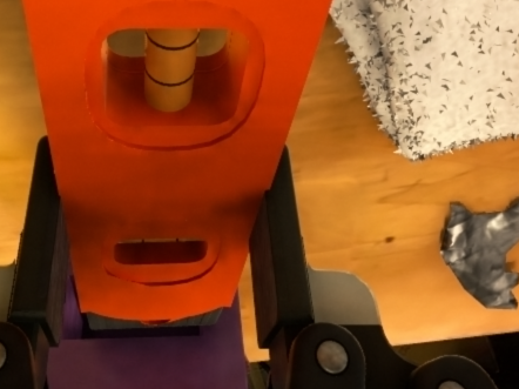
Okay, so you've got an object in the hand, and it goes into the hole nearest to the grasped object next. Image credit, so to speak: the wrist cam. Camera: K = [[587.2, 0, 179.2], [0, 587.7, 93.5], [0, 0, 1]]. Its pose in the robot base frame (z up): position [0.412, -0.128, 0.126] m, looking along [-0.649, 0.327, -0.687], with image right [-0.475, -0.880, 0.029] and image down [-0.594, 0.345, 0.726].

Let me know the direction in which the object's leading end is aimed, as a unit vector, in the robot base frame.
[-0.85, 0.52, -0.05]
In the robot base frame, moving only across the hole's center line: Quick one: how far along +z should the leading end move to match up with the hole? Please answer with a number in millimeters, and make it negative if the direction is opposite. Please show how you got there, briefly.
Move right ≈ -5.7 mm, along [-0.47, -0.88, -0.13]
Move farther from the camera ≈ 5.2 mm, along [0.06, 0.12, -0.99]
z: -5.7 × -0.13 + 5.2 × -0.99 = -4.4 mm
Answer: -4.4
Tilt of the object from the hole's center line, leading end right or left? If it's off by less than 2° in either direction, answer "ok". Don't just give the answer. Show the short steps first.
Leading end at (153, 315)
50 mm back along its center line: (157, 243)
If it were straight, that would be at (145, 234)
The difference has a component of 10.9 px right
At about 3.91 px/mm, that's 10.9 / 3.91 = 2.8 mm
Its back end leans asin(2.8 / 50) = 3° that way, so its leading end points left
Answer: left
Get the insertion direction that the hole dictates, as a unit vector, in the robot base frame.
[-0.88, 0.47, 0.00]
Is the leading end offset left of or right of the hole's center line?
right
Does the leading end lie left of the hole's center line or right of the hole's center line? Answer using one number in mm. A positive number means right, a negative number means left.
5.7
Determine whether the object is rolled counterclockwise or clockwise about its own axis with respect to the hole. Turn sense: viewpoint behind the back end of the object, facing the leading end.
counterclockwise
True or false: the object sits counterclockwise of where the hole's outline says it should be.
True.
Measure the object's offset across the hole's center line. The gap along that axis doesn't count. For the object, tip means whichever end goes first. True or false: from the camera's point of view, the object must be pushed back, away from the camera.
True
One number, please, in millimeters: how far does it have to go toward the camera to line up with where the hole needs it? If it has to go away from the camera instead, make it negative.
-5.2 mm
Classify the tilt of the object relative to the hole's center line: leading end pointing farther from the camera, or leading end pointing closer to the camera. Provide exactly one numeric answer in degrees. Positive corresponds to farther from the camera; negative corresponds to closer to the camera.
3
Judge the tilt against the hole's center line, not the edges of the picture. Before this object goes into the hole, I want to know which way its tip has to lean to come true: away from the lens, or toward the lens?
Toward the lens
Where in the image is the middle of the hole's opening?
(133, 304)
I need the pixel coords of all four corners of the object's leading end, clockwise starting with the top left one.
(91, 304), (213, 299), (215, 326), (90, 331)
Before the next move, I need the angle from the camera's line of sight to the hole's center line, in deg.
24
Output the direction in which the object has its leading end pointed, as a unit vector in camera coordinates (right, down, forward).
[-0.06, 0.65, 0.76]
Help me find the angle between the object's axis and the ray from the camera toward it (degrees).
20
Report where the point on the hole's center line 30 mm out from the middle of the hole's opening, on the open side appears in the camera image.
(127, 260)
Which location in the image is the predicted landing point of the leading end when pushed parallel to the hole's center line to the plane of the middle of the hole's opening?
(153, 317)
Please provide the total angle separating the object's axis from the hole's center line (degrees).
5
